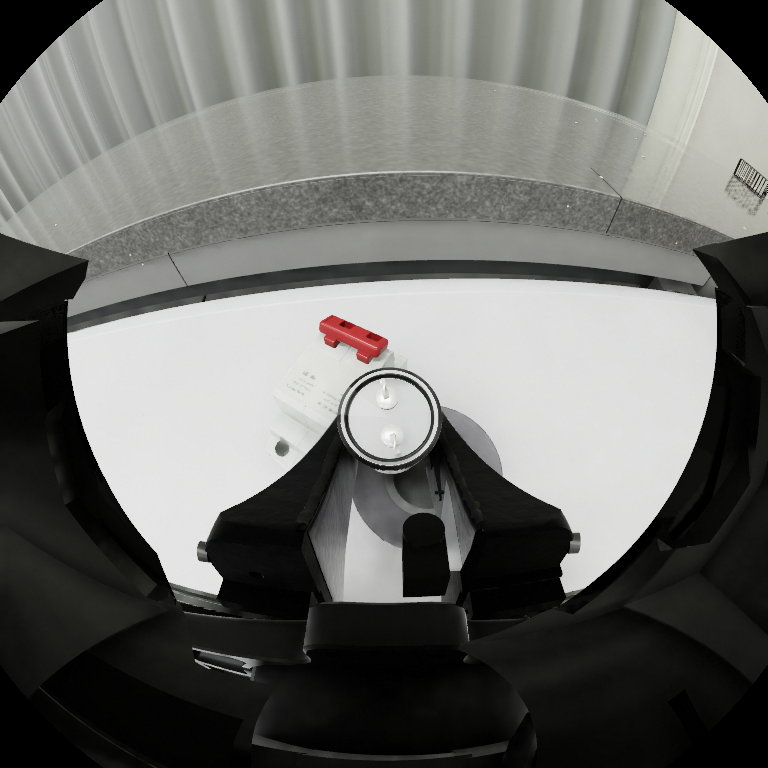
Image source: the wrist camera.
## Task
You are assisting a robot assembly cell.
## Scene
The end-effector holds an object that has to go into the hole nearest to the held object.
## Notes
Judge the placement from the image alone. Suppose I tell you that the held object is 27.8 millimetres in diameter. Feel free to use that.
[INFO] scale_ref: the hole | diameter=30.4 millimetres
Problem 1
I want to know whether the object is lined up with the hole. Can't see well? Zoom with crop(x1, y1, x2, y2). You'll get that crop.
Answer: crop(260, 290, 500, 530)
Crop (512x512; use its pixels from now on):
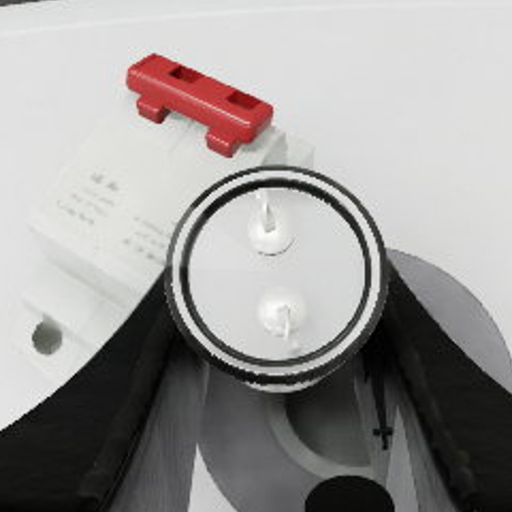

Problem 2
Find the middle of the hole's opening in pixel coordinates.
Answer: [358, 393]

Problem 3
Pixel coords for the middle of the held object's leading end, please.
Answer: [279, 316]

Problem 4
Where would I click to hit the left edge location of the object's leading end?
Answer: [204, 305]

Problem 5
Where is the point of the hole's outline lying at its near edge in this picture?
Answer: [348, 466]

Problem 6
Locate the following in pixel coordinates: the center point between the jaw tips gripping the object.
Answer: [279, 302]

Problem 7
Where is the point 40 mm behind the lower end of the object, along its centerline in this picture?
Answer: [276, 276]

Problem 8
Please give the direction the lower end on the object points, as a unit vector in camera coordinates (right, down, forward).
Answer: [0.03, 0.29, 0.96]

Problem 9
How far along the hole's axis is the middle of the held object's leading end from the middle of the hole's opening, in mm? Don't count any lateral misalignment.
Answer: Can't tell exactly from nearly end-on: about 14 to 30 mm. A look from the side would help.

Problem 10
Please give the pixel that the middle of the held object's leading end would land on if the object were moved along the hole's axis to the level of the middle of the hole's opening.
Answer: [280, 347]

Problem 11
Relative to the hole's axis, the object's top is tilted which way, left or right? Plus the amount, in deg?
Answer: Right, 2.3°

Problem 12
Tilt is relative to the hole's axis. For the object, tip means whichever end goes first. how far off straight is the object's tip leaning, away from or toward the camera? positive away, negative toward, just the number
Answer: +12.3°

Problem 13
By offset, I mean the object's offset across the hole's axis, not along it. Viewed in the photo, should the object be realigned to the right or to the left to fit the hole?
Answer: Right

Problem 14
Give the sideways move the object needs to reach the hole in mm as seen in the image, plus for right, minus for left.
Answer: +17 mm

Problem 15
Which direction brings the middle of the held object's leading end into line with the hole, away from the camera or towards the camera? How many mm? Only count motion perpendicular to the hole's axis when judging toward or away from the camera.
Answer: Towards, 8 mm

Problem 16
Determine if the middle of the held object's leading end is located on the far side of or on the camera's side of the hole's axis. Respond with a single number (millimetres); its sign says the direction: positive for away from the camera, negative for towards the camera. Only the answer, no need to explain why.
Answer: 8
